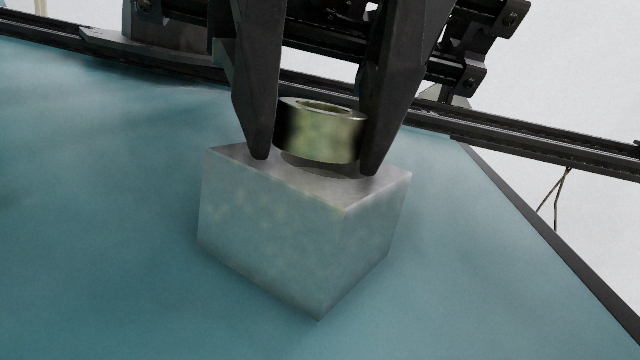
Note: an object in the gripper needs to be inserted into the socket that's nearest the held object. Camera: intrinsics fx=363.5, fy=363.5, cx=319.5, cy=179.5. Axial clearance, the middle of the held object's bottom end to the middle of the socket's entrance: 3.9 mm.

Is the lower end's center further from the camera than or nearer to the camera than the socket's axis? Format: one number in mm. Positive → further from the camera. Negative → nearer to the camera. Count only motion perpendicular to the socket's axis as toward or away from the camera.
-4
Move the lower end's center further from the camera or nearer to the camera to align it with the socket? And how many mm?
Further, 4 mm
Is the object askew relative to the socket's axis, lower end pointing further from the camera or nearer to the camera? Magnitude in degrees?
Nearer, 2°
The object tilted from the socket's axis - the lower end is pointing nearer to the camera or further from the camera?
Nearer
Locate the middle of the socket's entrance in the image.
x=326, y=161
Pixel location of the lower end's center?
x=315, y=149
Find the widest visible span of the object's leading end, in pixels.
89 px
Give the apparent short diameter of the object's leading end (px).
20 px
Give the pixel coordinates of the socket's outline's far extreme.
x=328, y=149
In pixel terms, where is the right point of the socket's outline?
x=371, y=170
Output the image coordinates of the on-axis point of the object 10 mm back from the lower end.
x=322, y=114
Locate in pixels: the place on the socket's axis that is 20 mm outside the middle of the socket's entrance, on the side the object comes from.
x=340, y=93
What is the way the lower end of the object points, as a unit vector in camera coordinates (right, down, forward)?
[-0.20, 0.93, 0.30]
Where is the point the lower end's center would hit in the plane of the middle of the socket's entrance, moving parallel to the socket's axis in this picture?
x=312, y=162
